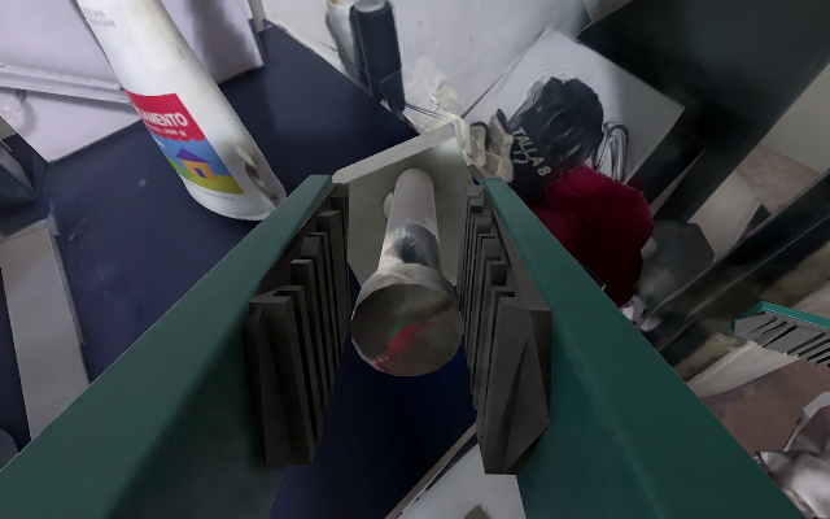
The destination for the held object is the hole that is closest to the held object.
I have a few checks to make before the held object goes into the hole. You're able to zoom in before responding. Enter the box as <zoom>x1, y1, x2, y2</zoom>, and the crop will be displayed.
<zoom>350, 120, 490, 260</zoom>
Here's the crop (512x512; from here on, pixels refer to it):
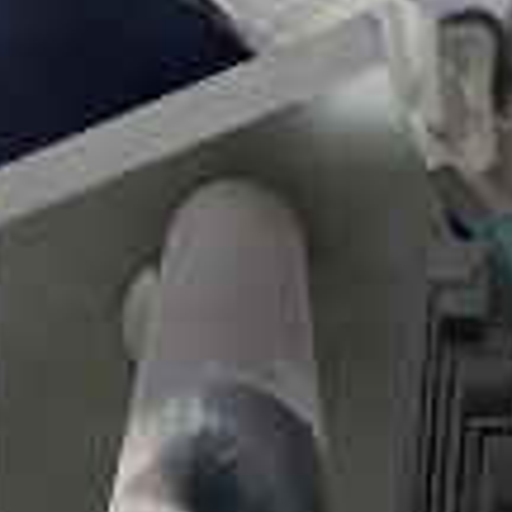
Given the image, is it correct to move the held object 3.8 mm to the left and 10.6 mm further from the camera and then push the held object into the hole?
Yes. It's already straight, so go ahead.
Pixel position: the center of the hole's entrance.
(192, 323)
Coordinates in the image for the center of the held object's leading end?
(235, 246)
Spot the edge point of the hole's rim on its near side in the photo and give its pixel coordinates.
(201, 254)
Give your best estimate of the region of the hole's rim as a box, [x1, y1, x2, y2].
[122, 254, 262, 389]
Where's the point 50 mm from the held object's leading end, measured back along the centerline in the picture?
(227, 398)
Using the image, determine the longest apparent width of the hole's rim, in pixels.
143 px
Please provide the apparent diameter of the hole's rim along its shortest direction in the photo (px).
134 px
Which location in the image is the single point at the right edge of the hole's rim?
(262, 333)
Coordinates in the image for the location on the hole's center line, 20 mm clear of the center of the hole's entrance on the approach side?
(183, 376)
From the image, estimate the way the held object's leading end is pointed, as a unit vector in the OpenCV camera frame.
[0.01, -0.43, 0.90]
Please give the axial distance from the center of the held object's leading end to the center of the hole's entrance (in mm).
2.0 mm
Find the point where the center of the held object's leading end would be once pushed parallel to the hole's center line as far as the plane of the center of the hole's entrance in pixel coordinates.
(235, 242)
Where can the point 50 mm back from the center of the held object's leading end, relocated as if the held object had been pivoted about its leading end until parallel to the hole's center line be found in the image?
(221, 384)
